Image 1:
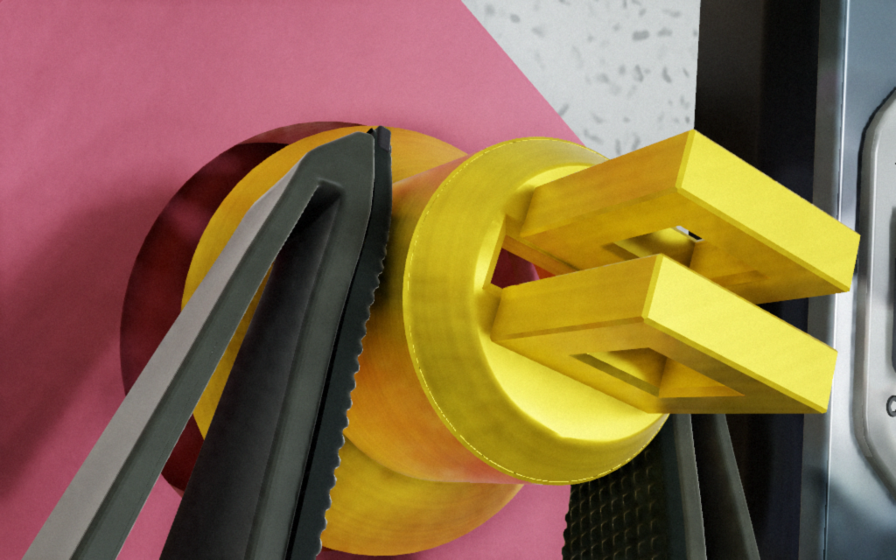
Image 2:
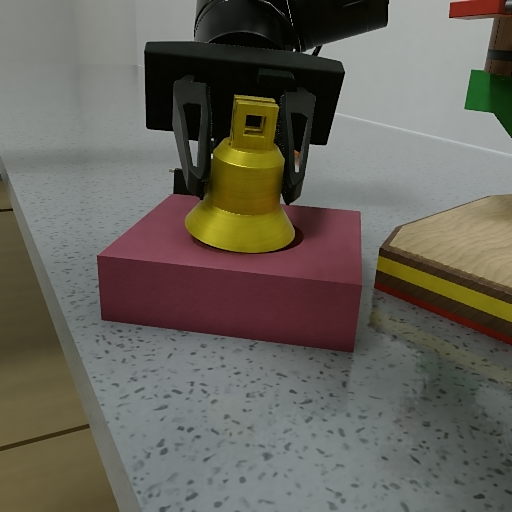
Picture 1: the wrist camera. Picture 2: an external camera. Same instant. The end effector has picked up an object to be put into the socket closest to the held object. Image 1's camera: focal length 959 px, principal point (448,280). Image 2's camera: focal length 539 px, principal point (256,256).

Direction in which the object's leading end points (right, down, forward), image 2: [-0.13, 0.87, 0.48]
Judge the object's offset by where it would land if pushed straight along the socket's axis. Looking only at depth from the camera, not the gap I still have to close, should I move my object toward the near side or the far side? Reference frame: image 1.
Toward the near side.
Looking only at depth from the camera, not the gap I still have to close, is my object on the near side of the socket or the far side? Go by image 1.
It's on the far side.
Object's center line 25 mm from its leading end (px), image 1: (499,317)
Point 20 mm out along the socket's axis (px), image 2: (250,193)
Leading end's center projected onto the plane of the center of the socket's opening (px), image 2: (240,234)
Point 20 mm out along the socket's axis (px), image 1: (414,349)
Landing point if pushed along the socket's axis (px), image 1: (379,332)
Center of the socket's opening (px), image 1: (342,336)
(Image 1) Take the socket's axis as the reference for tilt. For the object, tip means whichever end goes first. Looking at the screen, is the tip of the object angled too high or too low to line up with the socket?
Too low
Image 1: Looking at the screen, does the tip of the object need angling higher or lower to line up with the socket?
Higher
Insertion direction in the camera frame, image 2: [-0.04, 0.92, 0.38]
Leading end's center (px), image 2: (240,225)
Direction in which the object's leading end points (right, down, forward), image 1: [-0.48, 0.12, 0.87]
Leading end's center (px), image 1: (395,335)
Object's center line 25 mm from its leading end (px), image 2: (246,177)
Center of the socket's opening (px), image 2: (248,233)
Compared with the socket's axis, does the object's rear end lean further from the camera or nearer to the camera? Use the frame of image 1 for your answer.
Nearer
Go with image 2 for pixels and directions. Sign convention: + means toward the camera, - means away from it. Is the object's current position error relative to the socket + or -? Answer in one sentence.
The error is +.
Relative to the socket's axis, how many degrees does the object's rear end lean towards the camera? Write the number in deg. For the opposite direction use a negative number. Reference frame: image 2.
6.7
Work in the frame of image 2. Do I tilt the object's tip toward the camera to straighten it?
Yes.
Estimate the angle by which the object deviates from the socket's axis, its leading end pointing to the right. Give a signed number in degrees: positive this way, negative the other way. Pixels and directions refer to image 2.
-4.7
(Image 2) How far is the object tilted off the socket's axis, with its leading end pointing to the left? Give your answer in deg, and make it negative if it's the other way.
4.7
